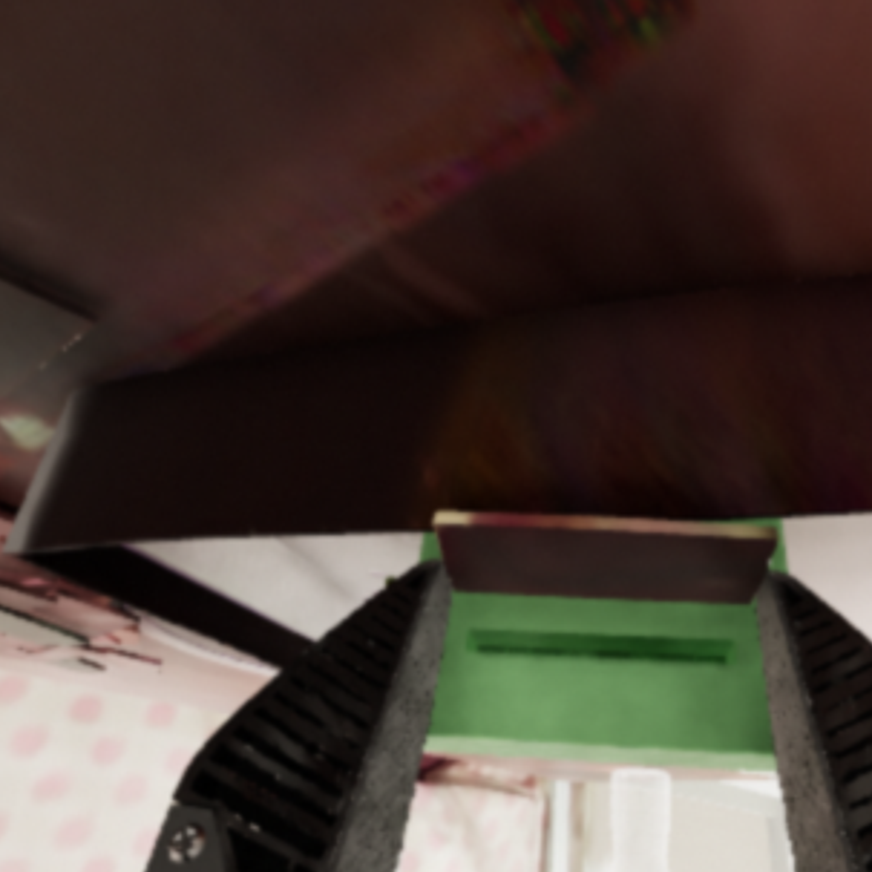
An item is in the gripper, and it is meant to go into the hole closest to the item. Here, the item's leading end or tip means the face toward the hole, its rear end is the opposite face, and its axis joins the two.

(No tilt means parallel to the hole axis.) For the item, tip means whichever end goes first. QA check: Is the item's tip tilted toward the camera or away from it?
The tip is tilted 10° toward the camera.
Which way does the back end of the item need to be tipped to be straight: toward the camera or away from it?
The back end needs to be tipped toward the camera.
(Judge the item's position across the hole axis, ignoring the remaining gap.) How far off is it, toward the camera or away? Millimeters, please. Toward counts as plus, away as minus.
-2.3 mm
